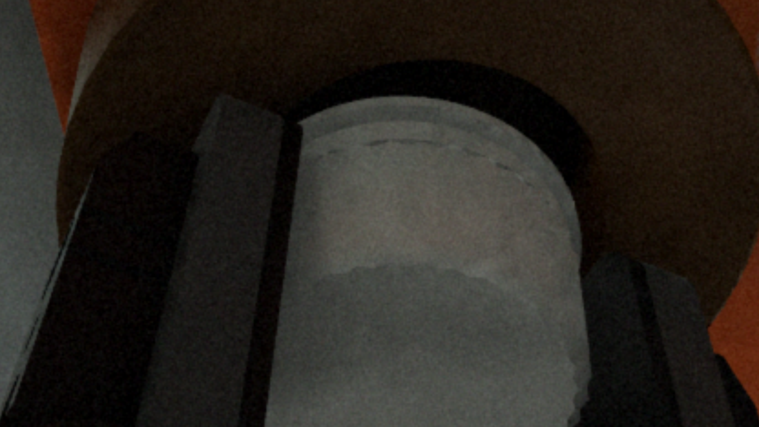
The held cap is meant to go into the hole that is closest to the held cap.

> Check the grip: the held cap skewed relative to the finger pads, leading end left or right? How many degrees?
0.1 degrees right
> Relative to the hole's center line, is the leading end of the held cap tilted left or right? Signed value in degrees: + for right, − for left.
6.6
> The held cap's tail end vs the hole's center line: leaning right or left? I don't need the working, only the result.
left
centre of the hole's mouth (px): (422, 228)
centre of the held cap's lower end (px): (404, 247)
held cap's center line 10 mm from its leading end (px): (404, 322)
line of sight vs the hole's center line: 36.1 degrees
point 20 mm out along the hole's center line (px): (455, 376)
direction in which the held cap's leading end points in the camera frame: [0.00, -0.59, 0.81]
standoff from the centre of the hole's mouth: 2.2 mm
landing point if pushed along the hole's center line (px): (401, 232)
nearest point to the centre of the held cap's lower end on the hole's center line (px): (425, 242)
